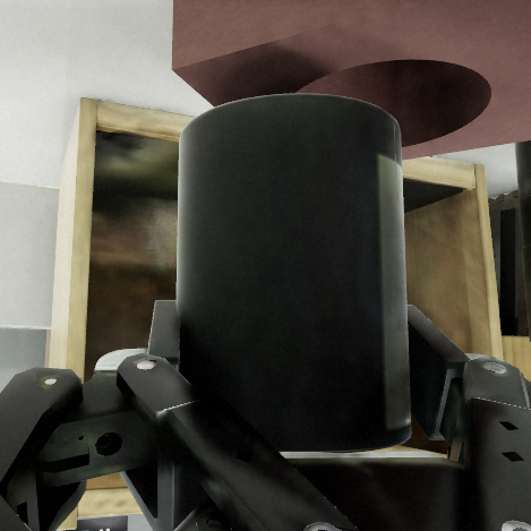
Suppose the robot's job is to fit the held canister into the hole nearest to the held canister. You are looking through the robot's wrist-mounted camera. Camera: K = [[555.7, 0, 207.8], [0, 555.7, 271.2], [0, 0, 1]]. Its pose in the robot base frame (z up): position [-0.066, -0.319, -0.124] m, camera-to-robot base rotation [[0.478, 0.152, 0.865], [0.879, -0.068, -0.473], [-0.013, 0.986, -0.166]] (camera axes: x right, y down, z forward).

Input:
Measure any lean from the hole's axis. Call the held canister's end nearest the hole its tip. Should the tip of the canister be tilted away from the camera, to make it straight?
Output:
Yes

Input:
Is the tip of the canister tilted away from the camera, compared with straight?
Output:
No

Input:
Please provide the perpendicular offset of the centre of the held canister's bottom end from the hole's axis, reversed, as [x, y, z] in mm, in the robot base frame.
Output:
[31.0, 20.7, 0.0]

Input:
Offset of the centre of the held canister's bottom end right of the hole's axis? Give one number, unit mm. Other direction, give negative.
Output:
-28

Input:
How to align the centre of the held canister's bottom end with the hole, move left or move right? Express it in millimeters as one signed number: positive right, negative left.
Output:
28

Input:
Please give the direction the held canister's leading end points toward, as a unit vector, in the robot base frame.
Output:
[-0.07, 0.03, -1.00]

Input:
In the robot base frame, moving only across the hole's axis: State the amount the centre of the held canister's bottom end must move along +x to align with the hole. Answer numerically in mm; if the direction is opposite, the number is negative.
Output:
31

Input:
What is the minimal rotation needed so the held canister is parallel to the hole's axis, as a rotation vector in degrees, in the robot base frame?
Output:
[-2, -4, 0]

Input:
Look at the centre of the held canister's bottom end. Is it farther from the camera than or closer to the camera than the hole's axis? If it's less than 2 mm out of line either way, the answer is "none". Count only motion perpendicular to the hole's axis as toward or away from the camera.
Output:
closer

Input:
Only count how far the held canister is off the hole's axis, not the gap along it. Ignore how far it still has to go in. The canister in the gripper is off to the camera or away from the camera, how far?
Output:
To the camera, 25 mm.
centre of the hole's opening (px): (380, 113)
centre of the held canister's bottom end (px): (286, 134)
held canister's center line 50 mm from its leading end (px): (287, 306)
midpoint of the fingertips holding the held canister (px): (279, 324)
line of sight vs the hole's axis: 65°
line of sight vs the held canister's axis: 71°
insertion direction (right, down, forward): [0.01, -0.99, 0.17]
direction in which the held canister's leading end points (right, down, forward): [0.01, -1.00, 0.09]

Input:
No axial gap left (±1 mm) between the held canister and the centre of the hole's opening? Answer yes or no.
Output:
no
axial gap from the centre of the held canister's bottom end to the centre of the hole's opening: 15 mm
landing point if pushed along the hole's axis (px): (286, 86)
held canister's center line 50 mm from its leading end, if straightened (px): (288, 305)
